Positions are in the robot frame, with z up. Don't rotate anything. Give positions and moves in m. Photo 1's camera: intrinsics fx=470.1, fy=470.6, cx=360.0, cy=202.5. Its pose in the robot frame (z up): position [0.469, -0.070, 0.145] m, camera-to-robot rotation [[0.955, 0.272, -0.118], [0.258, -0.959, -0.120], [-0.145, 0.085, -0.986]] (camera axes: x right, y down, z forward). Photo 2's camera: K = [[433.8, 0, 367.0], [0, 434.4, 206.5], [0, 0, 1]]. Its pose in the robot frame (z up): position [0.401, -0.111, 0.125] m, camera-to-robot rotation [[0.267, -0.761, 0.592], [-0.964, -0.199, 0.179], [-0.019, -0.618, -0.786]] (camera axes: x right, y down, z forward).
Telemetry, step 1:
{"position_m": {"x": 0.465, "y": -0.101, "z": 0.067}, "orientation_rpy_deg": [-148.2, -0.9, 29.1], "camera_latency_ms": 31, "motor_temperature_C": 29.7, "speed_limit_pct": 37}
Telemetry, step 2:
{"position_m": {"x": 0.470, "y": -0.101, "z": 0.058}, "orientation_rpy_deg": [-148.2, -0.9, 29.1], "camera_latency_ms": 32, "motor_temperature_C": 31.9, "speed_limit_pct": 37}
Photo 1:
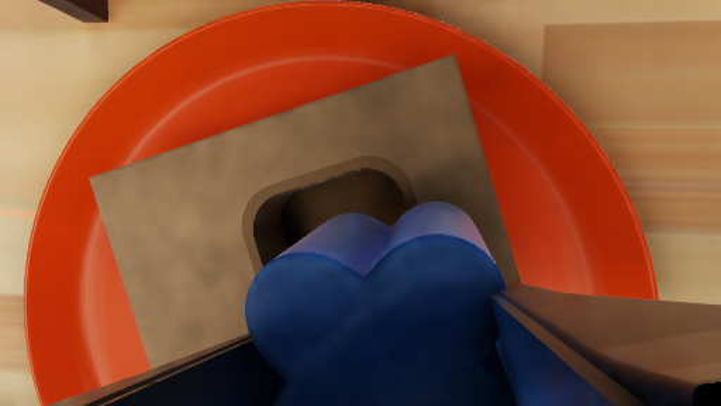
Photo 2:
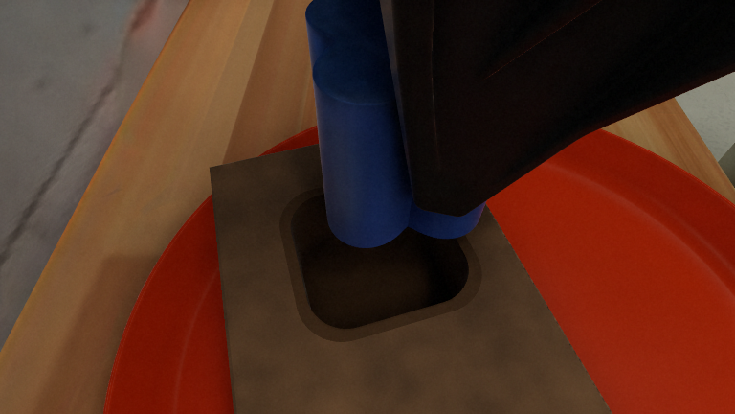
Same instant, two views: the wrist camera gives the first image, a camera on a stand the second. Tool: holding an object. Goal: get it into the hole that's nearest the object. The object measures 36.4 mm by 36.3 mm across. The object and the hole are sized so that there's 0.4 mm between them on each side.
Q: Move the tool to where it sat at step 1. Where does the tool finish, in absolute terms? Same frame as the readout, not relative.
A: {"x": 0.465, "y": -0.101, "z": 0.067}

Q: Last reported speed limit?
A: 37%

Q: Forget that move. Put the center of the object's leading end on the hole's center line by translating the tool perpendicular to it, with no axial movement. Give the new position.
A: {"x": 0.455, "y": -0.100, "z": 0.058}
